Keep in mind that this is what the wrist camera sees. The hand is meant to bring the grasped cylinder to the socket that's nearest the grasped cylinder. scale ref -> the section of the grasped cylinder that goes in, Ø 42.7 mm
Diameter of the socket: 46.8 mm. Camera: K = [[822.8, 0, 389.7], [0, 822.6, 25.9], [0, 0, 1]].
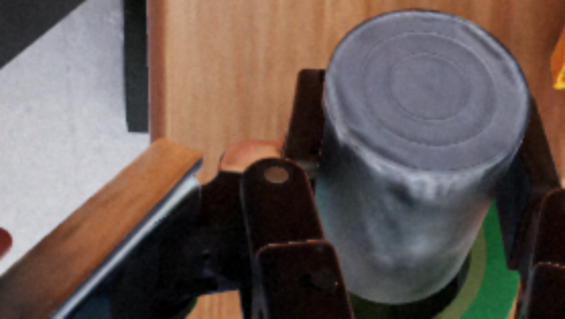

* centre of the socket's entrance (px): [384, 240]
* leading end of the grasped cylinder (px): [389, 224]
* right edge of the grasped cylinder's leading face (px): [468, 248]
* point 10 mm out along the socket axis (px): [389, 223]
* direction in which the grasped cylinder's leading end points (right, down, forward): [-0.13, 0.64, 0.75]
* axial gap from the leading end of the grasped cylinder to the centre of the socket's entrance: 4.4 mm
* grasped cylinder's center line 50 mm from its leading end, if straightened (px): [420, 122]
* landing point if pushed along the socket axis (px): [387, 231]
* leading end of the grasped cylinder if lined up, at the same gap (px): [386, 233]
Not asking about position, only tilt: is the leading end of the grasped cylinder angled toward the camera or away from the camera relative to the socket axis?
toward
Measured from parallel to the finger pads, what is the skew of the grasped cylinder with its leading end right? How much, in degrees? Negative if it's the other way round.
-1
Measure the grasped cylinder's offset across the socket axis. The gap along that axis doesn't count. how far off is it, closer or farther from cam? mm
farther, 2.7 mm
